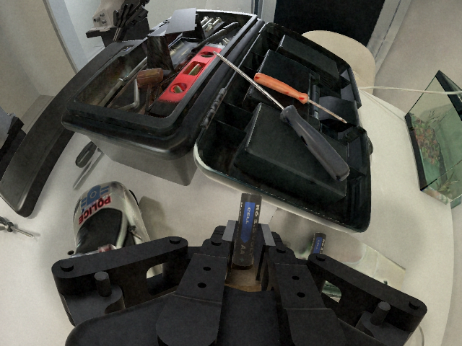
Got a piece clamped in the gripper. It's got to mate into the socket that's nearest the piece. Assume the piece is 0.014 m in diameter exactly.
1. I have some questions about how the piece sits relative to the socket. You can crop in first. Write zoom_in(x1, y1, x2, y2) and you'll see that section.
zoom_in(190, 190, 310, 310)
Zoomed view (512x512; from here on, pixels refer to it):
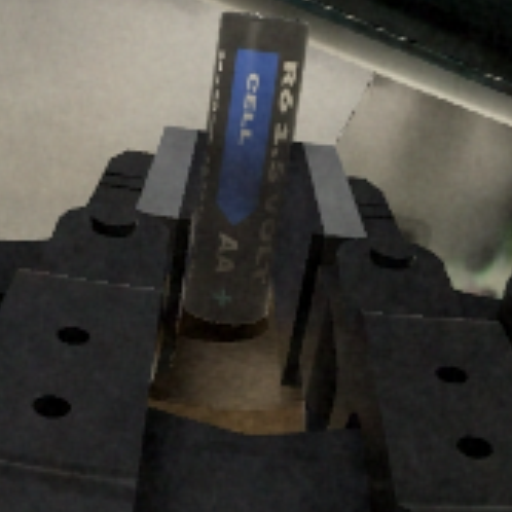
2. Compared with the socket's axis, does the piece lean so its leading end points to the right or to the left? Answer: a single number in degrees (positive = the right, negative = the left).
-1
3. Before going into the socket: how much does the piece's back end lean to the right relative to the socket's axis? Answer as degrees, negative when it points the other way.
1
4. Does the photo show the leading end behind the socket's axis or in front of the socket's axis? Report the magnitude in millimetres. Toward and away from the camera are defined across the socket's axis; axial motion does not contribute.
3 mm in front
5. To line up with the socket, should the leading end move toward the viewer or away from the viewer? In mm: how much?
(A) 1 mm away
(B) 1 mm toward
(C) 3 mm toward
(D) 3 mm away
D
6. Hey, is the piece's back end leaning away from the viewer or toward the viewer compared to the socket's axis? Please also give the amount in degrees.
1 degree away
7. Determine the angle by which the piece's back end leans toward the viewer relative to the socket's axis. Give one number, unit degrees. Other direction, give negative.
-1
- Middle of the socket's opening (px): (208, 318)
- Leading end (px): (223, 315)
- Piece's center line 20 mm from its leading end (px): (240, 199)
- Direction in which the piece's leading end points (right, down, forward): [-0.13, 0.99, -0.09]
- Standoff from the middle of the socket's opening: 2 mm
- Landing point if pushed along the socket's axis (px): (221, 326)
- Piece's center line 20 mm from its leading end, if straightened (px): (237, 199)
